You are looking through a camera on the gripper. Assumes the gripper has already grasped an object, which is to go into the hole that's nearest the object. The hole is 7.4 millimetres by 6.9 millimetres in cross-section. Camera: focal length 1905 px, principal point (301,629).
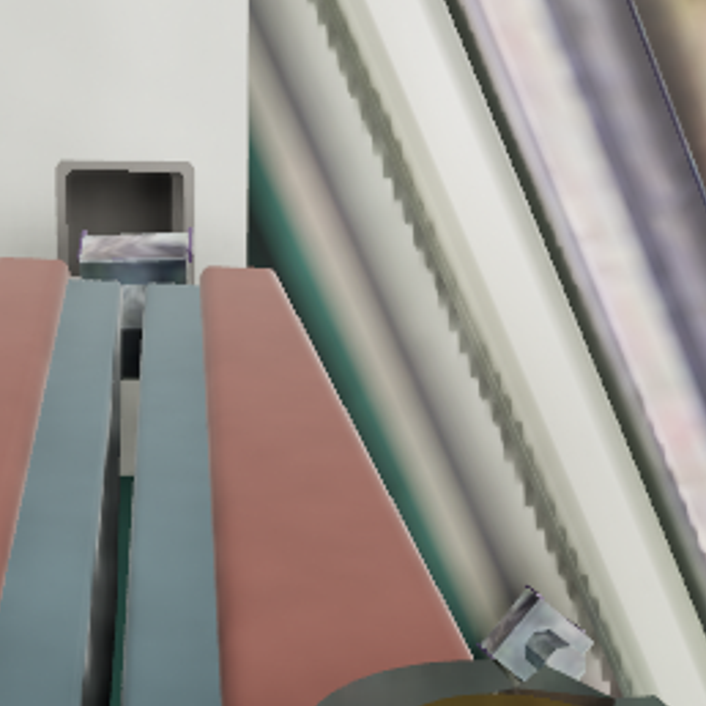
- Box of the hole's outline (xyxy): [66, 170, 184, 282]
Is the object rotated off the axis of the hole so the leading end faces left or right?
Right
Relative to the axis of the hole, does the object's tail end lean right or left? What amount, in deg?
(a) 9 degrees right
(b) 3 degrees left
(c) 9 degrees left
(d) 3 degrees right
c
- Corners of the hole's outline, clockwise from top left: (66,170), (184,171), (184,282), (68,282)
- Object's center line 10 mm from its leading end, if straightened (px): (160,281)
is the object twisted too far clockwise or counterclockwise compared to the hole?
counterclockwise
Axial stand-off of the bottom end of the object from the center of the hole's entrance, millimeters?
Can't tell exactly from nearly end-on: roughly 0 to 11 mm. A look from the side would help.
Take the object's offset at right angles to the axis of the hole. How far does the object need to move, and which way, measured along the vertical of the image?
2.2 mm toward the top
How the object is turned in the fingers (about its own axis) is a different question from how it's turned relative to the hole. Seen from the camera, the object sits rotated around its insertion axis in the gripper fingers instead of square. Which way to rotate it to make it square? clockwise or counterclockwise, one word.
clockwise
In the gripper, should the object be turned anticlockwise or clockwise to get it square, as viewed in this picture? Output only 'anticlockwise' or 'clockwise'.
clockwise
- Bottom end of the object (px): (140,270)
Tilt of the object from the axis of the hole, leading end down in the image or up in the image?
Up
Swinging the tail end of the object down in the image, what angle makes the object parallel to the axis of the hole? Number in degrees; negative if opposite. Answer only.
-22
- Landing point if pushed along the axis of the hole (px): (127,263)
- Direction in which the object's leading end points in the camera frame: [-0.02, -0.59, 0.81]
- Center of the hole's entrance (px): (126,227)
